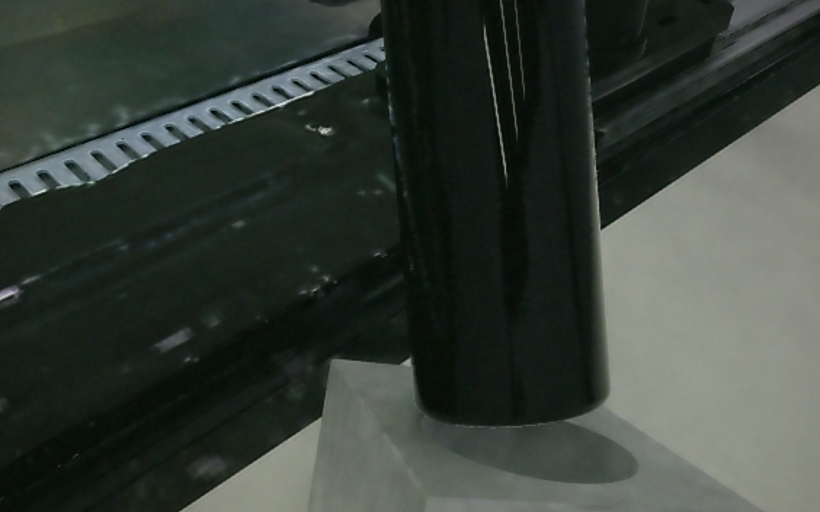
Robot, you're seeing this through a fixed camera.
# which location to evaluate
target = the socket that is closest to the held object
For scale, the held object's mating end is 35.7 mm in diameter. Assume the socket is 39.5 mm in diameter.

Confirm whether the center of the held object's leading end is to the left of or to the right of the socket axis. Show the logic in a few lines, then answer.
Leading end at [512, 404], socket at [528, 440]
Gap along the axis ≈ 5.8 mm
Pushed straight in, it lands at [506, 434]
Its miss has a component of 22.4 px to the left
Scale that way ≈ 5.56 px/mm
Offset = 22.4 / 5.56 = 4.0 mm
Answer: Left

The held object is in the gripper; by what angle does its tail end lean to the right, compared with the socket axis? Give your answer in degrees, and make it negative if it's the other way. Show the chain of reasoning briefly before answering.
Leading end at [512, 404]
50 mm back along its center line: [490, 127]
If it were straight, that would be at [562, 130]
The difference has a component of 71.3 px to the left
At about 5.68 px/mm, that's 71.3 / 5.68 = 12.6 mm
Its tail end leans asin(12.6 / 50) = 15° that way, so its leading end points to the right
Answer: -15

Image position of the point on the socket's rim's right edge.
[638, 463]

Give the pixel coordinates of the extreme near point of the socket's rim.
[523, 475]

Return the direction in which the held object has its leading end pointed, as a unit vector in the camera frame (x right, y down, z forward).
[0.08, 0.99, 0.07]
